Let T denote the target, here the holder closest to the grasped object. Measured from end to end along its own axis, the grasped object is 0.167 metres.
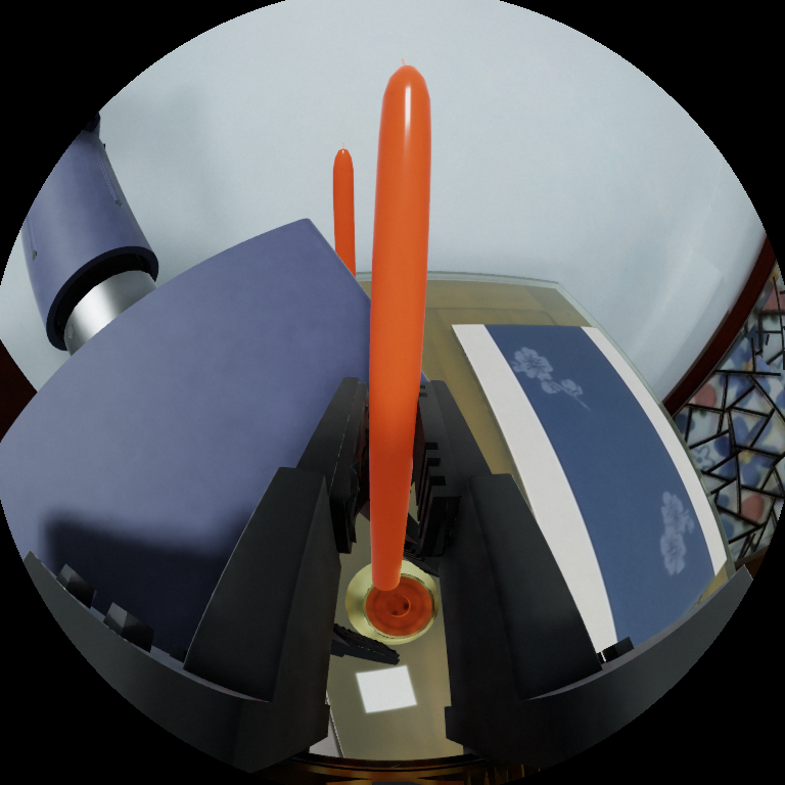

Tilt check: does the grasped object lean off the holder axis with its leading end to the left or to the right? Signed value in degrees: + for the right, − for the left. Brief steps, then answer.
Leading end at (385, 580)
50 mm back along its center line: (389, 505)
If it were straight, that would be at (390, 572)
The difference has a component of 0.9 px to the left
At about 3.64 px/mm, that's 0.9 / 3.64 = 0.2 mm
Its tail end leans asin(0.2 / 50) = 0° that way
Answer: 0

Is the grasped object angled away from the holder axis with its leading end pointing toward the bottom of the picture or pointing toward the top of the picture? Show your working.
Leading end at (385, 580)
50 mm back along its center line: (389, 505)
If it were straight, that would be at (390, 572)
The difference has a component of 69.8 px toward the top of the picture
At about 3.41 px/mm, that's 69.8 / 3.41 = 20.5 mm
Its tail end leans asin(20.5 / 50) = 24° that way, so its leading end points toward the bottom of the picture
Answer: Down

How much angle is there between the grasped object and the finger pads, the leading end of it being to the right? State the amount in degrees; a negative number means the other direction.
0

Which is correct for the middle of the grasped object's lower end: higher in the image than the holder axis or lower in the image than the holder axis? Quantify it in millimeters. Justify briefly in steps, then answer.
Leading end at (385, 580), holder at (399, 606)
Gap along the axis ≈ 20.8 mm
Pushed straight in, it lands at (384, 581)
Its miss has a component of 24.5 px toward the top of the picture
Scale that way ≈ 1.9 px/mm
Offset = 24.5 / 1.9 = 12.9 mm
Answer: Higher, 12.9 mm

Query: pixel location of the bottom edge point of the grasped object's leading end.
(385, 591)

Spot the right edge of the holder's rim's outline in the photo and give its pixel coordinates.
(430, 605)

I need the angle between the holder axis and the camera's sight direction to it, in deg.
5°

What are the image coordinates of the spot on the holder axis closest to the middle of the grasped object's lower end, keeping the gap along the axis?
(402, 608)
